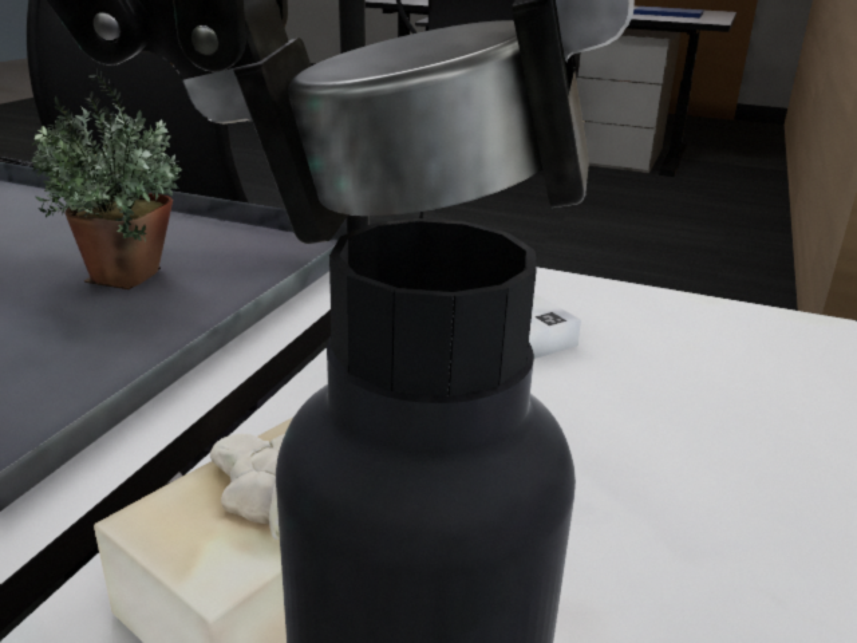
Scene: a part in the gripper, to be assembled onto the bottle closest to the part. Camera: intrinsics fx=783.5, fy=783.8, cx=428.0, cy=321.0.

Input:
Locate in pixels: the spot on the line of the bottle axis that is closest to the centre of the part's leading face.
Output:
(437, 174)
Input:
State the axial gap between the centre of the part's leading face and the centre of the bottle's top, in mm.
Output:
16.8 mm
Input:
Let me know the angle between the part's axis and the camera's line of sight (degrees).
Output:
74°
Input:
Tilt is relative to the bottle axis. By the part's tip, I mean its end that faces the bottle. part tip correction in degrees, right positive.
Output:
-14
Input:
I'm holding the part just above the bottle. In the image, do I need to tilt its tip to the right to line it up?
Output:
No
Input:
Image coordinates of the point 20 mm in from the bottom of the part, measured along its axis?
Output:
(416, 71)
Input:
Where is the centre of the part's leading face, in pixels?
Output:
(436, 169)
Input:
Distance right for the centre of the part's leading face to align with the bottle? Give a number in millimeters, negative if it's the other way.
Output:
0.1
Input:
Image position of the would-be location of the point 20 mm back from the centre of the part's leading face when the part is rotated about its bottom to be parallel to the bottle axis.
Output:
(440, 68)
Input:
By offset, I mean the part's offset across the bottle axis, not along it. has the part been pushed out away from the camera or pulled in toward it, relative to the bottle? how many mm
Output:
pushed out away from the camera, 3.8 mm
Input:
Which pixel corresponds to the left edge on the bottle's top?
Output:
(330, 248)
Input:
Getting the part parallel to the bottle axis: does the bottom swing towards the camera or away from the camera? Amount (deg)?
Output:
towards, 1°
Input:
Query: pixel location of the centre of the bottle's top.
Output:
(434, 252)
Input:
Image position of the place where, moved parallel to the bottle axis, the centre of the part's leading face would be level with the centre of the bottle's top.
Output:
(434, 245)
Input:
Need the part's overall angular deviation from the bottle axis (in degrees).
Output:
14°
